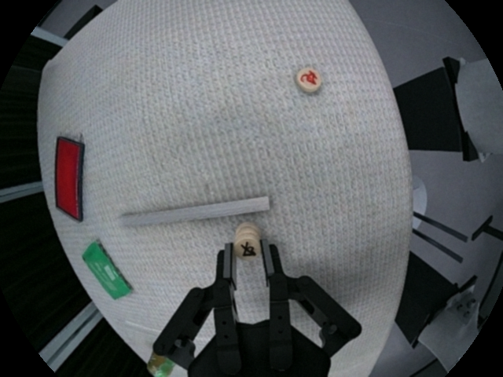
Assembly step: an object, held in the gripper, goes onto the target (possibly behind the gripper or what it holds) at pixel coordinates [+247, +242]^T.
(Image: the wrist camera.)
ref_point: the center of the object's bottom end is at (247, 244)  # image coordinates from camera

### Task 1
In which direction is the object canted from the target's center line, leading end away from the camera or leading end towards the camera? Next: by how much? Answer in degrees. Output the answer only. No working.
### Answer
1° away
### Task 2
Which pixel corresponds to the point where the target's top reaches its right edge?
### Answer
(259, 244)
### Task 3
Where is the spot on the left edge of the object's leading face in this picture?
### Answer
(234, 242)
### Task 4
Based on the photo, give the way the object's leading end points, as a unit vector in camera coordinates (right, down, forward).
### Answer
[-0.03, -0.17, 0.98]
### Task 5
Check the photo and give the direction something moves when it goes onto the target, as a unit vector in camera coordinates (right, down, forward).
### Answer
[0.06, -0.18, 0.98]
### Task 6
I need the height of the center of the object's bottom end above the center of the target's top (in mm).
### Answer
2.3
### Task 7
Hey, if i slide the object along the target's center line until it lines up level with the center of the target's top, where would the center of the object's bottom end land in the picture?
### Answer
(247, 243)
